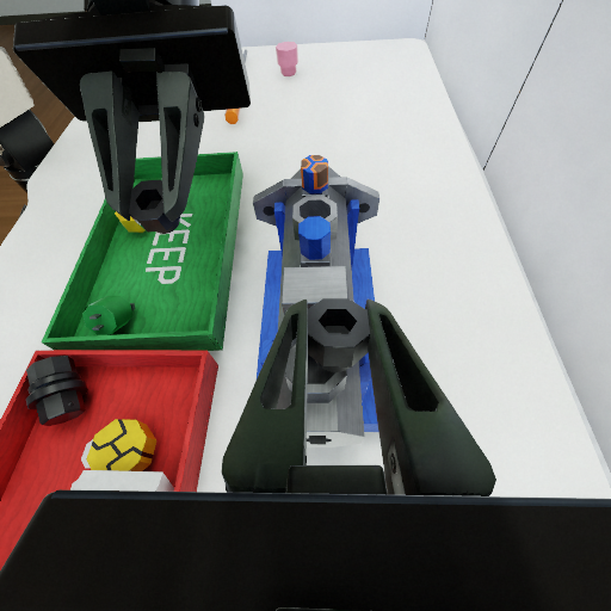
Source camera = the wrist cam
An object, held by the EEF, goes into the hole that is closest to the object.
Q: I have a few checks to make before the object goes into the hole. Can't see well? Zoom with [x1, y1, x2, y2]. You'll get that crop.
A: [260, 300, 380, 420]
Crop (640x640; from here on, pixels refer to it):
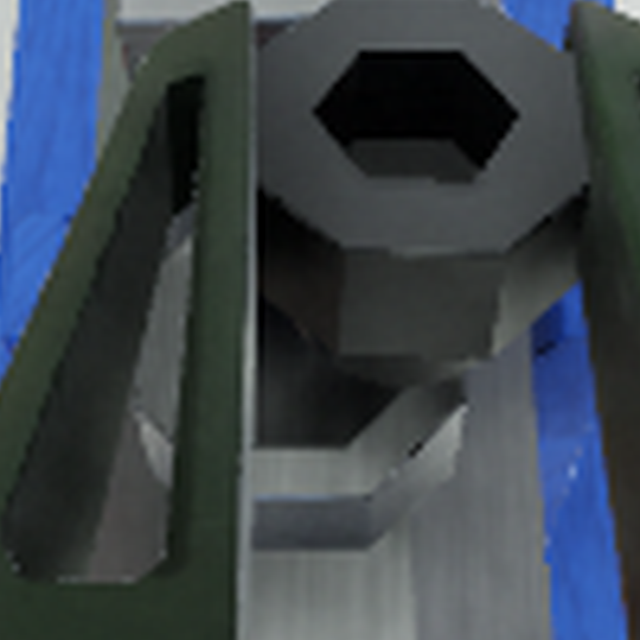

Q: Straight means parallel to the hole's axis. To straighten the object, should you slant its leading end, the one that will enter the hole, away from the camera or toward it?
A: away

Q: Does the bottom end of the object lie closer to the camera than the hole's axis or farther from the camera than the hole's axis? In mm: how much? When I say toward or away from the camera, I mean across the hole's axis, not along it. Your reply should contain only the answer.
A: 1.5 mm farther

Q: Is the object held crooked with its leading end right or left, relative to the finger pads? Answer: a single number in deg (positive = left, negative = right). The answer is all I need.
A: 1

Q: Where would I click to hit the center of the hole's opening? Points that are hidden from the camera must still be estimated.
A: (298, 338)

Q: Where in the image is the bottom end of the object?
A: (398, 298)

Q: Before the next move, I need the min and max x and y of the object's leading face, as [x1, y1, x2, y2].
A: [290, 216, 507, 388]

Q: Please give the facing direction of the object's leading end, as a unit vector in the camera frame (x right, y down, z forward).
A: [0.00, 0.72, 0.69]

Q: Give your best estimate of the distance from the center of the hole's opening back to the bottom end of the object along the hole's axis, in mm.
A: 5.0

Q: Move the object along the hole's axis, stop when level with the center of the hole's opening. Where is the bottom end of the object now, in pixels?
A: (396, 322)
